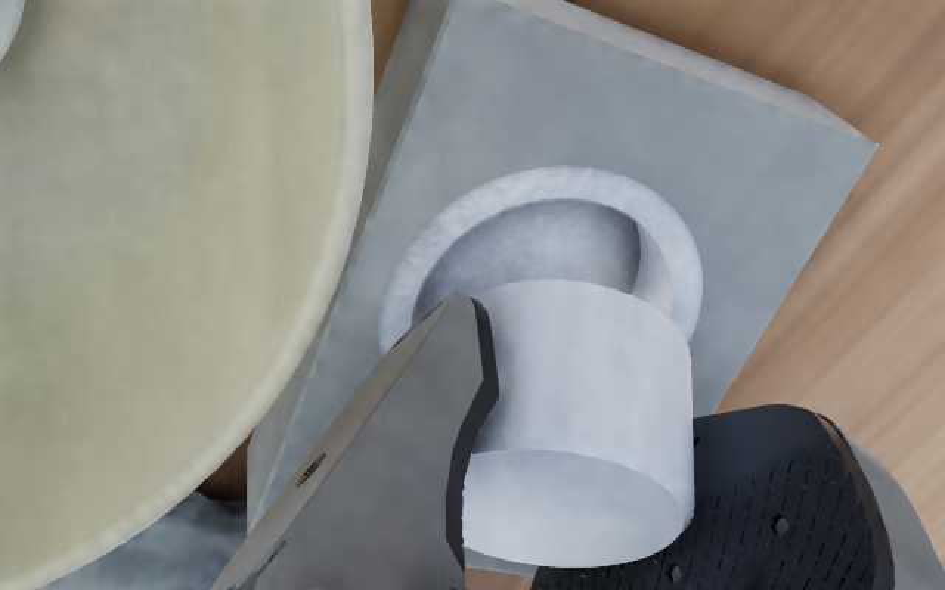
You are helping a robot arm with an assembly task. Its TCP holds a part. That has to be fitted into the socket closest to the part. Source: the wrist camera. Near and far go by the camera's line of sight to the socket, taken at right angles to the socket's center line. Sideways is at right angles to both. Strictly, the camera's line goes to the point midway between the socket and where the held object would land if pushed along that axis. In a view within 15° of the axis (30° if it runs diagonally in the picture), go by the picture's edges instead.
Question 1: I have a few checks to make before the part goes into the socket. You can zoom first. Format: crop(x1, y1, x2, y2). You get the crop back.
crop(300, 100, 760, 560)
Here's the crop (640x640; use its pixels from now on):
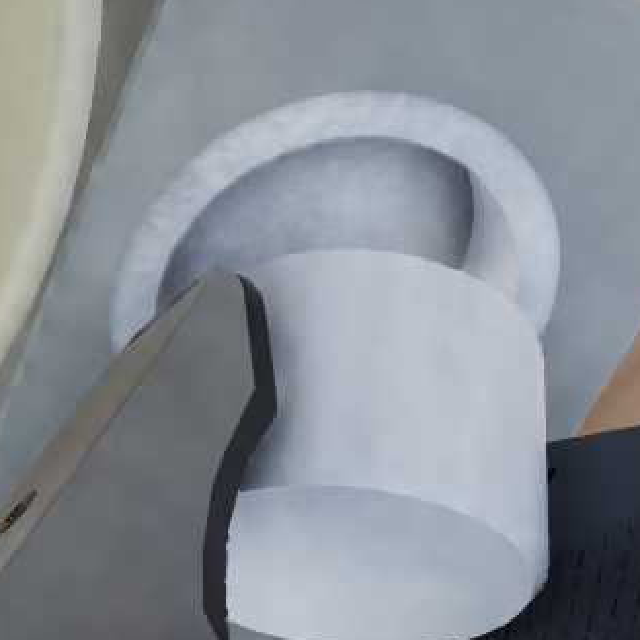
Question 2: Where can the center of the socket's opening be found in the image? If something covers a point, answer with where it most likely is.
(340, 305)
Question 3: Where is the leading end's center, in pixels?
(361, 360)
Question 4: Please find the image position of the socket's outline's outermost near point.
(269, 157)
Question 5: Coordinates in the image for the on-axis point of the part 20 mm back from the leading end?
(348, 536)
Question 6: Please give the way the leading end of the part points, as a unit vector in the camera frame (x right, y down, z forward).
[0.12, -0.79, 0.61]
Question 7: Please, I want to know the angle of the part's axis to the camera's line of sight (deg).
56 degrees
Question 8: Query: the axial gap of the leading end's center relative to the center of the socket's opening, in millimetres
9.3 mm
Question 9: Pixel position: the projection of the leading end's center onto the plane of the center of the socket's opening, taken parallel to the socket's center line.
(338, 311)
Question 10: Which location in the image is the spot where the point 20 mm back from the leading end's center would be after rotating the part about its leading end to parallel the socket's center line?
(420, 486)
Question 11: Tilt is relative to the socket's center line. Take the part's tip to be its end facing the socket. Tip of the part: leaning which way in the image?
Right
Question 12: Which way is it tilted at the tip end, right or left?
right
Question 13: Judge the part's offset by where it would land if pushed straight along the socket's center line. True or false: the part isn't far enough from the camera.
False
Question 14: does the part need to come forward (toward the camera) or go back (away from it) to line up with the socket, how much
forward, 0.7 mm
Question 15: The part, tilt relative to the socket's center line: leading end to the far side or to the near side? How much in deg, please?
Near side, 13 degrees
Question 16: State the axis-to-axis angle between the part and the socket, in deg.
27 degrees
